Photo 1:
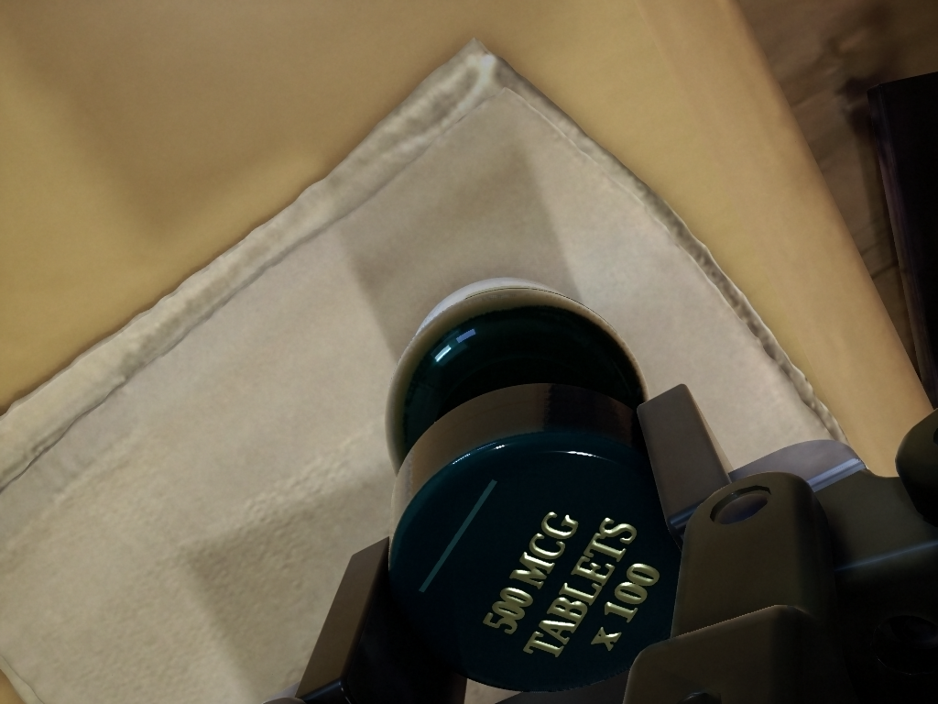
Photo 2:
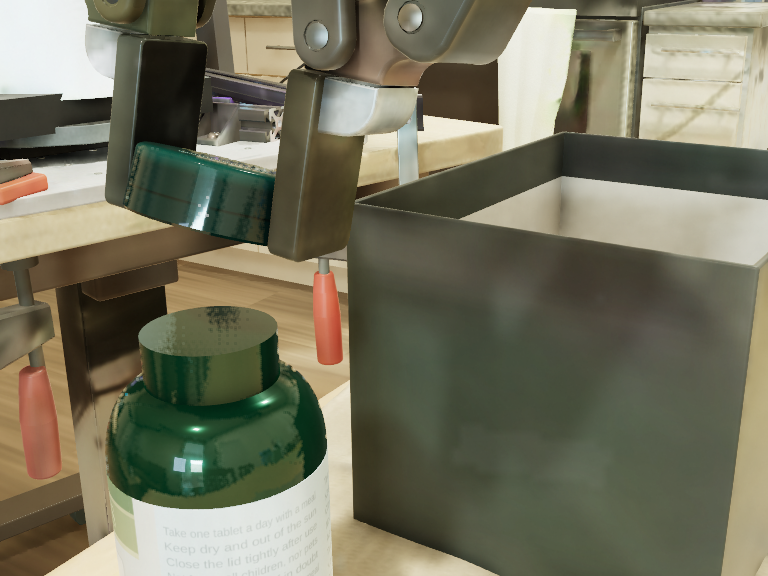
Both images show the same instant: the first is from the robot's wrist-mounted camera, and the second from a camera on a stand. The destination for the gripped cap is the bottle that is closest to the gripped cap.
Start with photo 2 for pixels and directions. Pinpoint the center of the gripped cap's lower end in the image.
(215,226)

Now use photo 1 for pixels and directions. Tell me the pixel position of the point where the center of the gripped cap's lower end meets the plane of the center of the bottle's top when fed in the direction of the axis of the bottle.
(528,474)

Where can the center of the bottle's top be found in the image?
(525,452)

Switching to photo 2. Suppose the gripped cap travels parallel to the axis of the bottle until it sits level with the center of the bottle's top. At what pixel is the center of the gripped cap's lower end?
(222,325)

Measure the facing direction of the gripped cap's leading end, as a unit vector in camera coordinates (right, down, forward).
[-0.24, 0.96, 0.12]

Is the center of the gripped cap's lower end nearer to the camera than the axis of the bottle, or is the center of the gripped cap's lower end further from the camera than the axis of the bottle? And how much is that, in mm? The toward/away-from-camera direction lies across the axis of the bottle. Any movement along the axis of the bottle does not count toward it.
Further, 1.6 mm

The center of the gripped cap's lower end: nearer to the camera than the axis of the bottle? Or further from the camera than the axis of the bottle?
Further

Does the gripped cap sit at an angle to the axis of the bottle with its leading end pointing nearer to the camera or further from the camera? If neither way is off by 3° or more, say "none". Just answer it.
Nearer

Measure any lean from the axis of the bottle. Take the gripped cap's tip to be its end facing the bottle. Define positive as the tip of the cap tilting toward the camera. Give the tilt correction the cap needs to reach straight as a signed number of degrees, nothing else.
-8.8

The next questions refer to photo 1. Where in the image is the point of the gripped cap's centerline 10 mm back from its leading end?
(544,555)

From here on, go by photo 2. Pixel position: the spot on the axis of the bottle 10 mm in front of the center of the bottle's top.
(205,286)

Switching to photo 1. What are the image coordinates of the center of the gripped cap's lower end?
(536,511)

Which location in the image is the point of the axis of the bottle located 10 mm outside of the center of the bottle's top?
(528,465)

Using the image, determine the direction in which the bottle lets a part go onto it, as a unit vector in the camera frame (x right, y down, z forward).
[0.01, -0.10, 1.00]

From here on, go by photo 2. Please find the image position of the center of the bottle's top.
(208,329)

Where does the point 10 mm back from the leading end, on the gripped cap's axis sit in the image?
(225,181)
